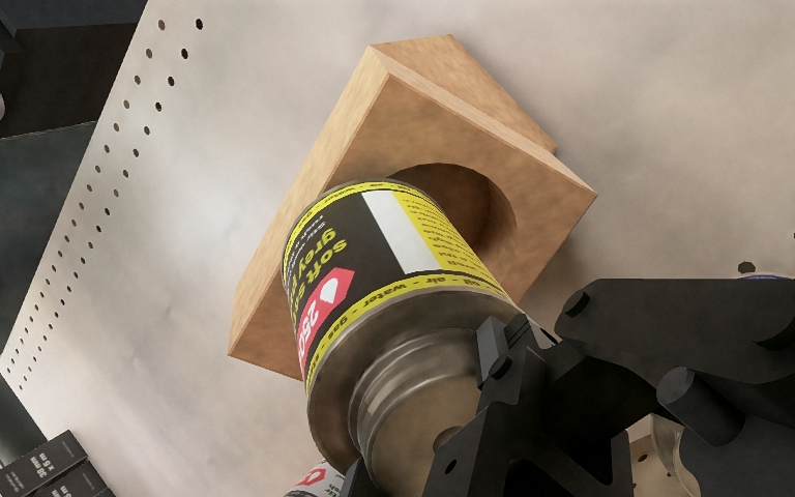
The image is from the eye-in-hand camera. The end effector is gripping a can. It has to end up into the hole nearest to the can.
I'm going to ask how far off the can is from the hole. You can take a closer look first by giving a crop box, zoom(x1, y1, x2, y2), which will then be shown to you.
zoom(170, 7, 660, 497)
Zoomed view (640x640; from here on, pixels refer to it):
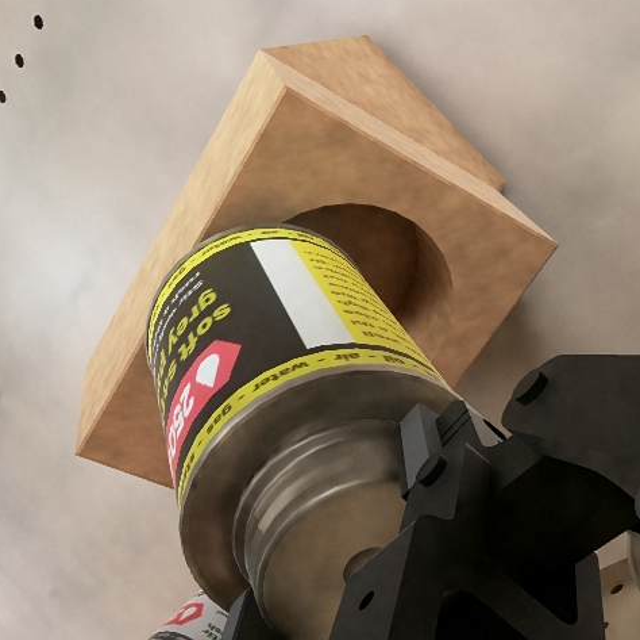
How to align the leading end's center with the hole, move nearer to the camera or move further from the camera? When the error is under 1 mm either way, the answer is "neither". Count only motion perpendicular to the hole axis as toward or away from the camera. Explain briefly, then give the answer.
Leading end at (261, 331), hole at (340, 315)
Gap along the axis ≈ 6.0 mm
Pushed straight in, it lands at (258, 321)
Its miss has a component of 22.3 px nearer to the camera
Scale that way ≈ 2.97 px/mm
Offset = 22.3 / 2.97 = 7.5 mm
Answer: further
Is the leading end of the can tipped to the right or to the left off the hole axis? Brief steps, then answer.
Leading end at (261, 331)
50 mm back along its center line: (305, 428)
If it were straight, that would be at (288, 433)
The difference has a component of 18.1 px to the right
At about 4.3 px/mm, that's 18.1 / 4.3 = 4.2 mm
Its tail end leans asin(4.2 / 50) = 5° that way, so its leading end points to the left
Answer: left
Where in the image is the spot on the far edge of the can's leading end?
(295, 418)
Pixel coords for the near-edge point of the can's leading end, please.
(221, 230)
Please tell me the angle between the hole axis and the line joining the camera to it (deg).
30°
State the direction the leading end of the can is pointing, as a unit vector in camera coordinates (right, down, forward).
[-0.25, -0.44, 0.87]
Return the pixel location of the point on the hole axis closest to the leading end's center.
(344, 325)
